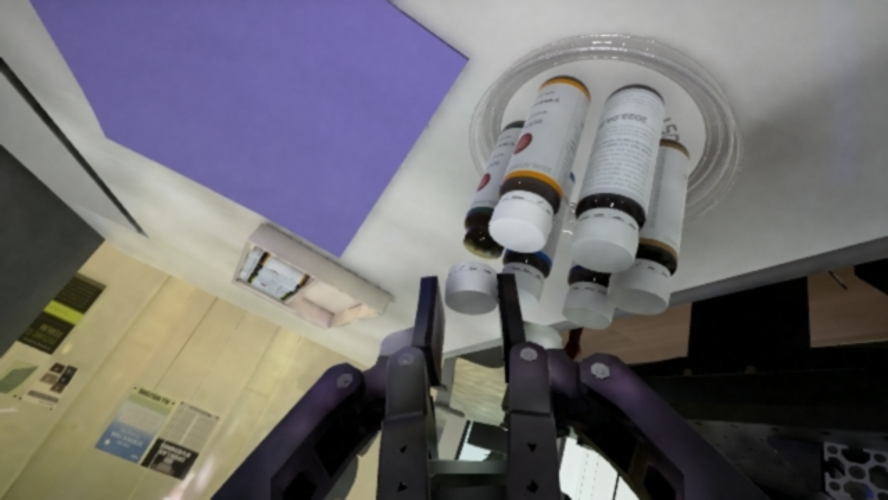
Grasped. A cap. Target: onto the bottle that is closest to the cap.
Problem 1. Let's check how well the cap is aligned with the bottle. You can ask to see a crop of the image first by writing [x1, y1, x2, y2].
[420, 180, 560, 320]
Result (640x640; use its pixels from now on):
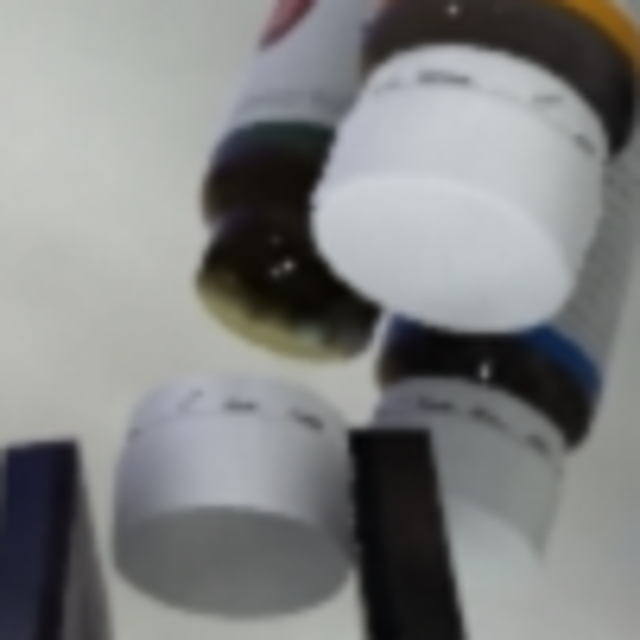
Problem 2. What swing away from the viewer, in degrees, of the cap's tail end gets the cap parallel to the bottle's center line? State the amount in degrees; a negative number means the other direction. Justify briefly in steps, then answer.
If it were straight, the cap would be seen about 66° from end-on
It's seen about 58° from end-on
Its tail end leans 66 - 58 = 8° toward the viewer, so its leading end points away from the viewer
=> 8
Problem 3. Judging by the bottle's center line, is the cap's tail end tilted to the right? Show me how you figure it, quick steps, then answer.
Leading end at (239, 434)
10 mm back along its center line: (232, 531)
If it were straight, that would be at (202, 531)
The difference has a component of 28.1 px to the right
At about 11.29 px/mm, that's 28.1 / 11.29 = 2.5 mm
Its tail end leans asin(2.5 / 10) = 14° that way, so its leading end points to the left
=> yes
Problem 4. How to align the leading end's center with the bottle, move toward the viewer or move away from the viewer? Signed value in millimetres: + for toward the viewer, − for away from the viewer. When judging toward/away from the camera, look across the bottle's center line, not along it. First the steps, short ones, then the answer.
Leading end at (239, 434), bottle at (283, 310)
Gap along the axis ≈ 15.4 mm
Pushed straight on, it lands at (291, 295)
Its miss has a component of 16.6 px toward the viewer
Scale that way ≈ 5.03 px/mm
Offset = 16.6 / 5.03 = 3.3 mm
=> -3.3
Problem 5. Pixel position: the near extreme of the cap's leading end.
(257, 373)
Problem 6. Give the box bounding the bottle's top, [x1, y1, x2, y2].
[195, 254, 373, 362]
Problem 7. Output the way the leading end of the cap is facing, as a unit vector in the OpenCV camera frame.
[0.10, -0.82, 0.57]
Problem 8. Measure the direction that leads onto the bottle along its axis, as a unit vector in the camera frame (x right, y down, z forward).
[0.35, -0.83, 0.44]
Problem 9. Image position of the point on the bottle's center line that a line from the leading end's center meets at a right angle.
(231, 447)
